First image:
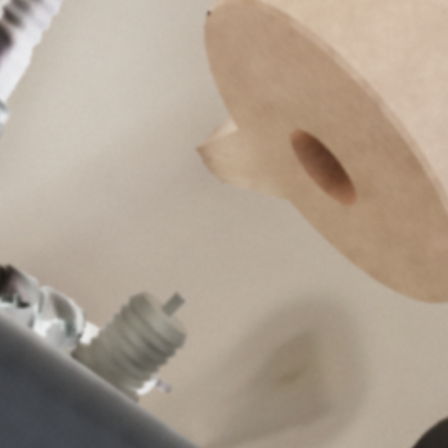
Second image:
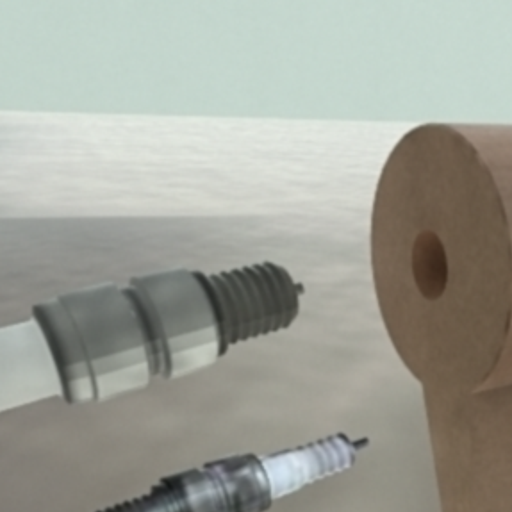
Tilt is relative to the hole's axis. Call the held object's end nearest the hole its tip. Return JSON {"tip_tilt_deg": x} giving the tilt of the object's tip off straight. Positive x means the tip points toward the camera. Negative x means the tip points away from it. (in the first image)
{"tip_tilt_deg": 9}

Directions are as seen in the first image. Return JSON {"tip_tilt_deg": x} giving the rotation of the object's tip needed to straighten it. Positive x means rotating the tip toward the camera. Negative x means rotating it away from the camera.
{"tip_tilt_deg": -9}

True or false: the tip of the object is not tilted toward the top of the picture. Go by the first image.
False

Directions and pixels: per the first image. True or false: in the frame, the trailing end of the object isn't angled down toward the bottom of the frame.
False

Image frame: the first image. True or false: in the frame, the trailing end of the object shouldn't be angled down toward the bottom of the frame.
True

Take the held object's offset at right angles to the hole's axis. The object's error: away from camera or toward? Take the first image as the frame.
Away from the camera.

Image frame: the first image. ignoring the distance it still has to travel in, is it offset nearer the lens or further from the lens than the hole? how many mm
further from the lens, 1.6 mm
